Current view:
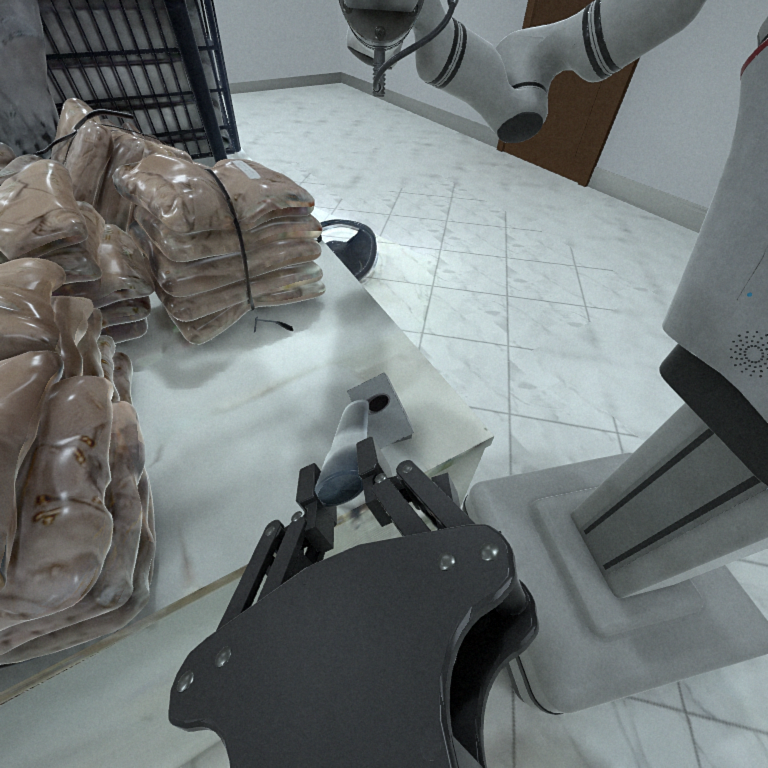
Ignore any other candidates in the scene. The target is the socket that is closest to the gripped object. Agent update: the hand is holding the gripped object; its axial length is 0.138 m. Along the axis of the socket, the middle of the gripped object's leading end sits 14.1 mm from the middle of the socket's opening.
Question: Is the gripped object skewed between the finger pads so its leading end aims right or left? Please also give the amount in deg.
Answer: 2° left

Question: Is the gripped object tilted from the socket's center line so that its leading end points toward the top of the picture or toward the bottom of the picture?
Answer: Up

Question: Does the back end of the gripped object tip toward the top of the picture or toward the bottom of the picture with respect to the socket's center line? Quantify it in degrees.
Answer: 11° down

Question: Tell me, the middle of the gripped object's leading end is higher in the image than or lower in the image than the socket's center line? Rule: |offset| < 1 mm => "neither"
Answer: Lower

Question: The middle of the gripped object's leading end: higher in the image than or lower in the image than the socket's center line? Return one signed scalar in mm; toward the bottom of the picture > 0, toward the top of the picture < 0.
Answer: 2.8

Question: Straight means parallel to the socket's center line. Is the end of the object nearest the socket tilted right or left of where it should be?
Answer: left
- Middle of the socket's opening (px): [375, 404]
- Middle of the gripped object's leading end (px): [356, 408]
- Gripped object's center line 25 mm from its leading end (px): [354, 416]
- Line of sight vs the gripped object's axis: 13°
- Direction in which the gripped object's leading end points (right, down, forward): [-0.03, -0.16, 0.99]
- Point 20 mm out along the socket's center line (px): [373, 404]
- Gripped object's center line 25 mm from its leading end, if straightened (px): [351, 409]
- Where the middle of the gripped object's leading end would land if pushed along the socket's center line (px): [358, 407]
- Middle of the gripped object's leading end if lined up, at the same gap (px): [374, 404]
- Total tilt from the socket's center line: 12°
